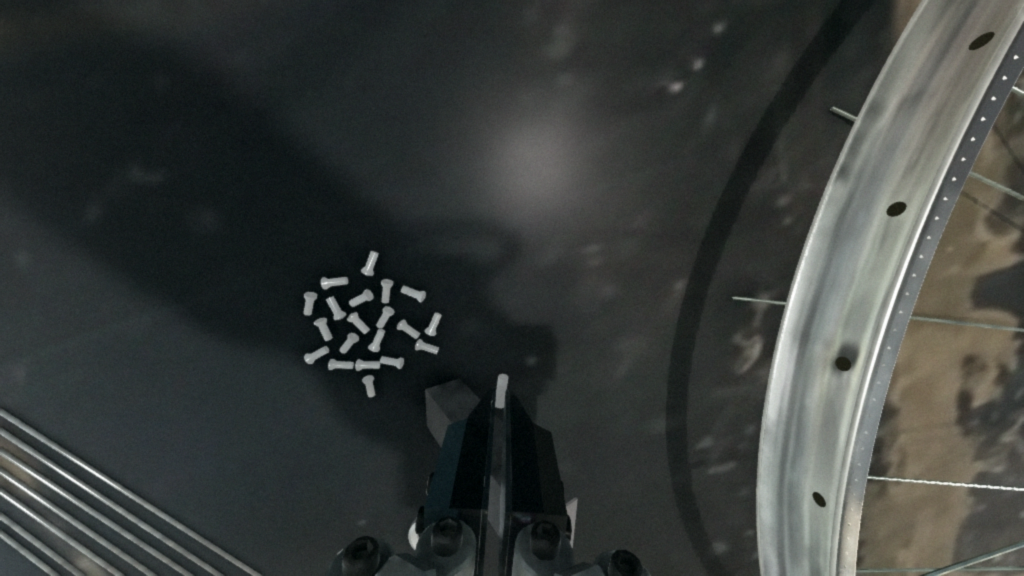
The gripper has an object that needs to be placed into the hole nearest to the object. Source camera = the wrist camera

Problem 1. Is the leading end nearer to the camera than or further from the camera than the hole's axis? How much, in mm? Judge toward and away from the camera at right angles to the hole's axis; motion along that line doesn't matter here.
Nearer, 2 mm
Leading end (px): [499, 404]
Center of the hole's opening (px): [504, 457]
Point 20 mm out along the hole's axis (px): [505, 414]
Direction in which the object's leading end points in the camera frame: [-0.13, 0.94, 0.32]
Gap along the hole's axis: 26 mm
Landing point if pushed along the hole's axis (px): [498, 461]
